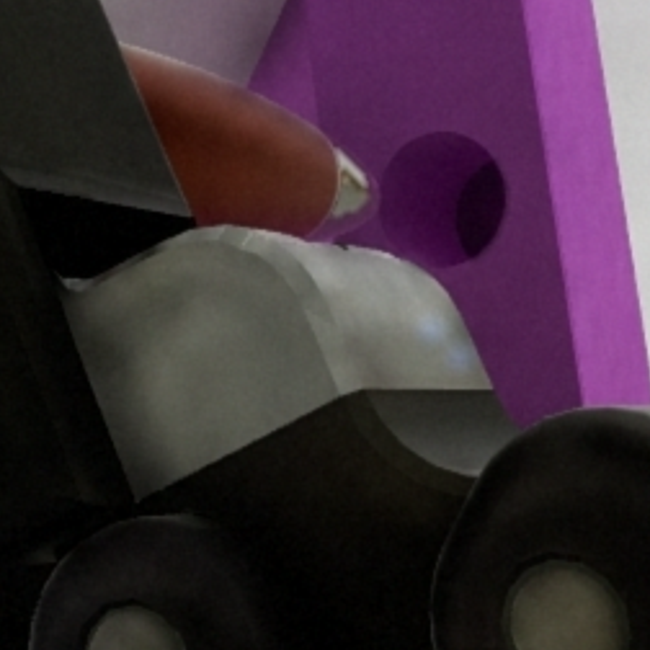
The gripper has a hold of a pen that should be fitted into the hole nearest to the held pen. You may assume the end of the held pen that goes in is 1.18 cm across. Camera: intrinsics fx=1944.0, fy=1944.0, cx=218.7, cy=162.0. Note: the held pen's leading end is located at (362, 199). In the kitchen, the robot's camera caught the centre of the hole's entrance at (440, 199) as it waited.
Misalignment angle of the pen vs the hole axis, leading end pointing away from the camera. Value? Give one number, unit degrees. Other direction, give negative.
-0.8

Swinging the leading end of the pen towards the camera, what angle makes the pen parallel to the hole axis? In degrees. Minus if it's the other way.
-0.8

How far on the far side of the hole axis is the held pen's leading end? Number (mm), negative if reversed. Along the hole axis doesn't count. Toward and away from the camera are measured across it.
-5.6

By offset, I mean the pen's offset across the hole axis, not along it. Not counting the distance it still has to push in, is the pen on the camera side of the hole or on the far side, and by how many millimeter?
On the camera side, 5.6 mm.

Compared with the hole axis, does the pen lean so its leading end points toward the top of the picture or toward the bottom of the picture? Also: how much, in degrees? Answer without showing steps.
0.7° down

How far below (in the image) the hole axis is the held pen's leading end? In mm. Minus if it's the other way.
1.7

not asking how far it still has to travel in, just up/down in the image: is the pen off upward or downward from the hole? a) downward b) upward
a
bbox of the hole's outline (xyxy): [377, 131, 505, 267]
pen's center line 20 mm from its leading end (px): (258, 173)
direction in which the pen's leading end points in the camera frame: [0.47, 0.12, 0.88]
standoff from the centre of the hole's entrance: 32.1 mm
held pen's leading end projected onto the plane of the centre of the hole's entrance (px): (487, 227)
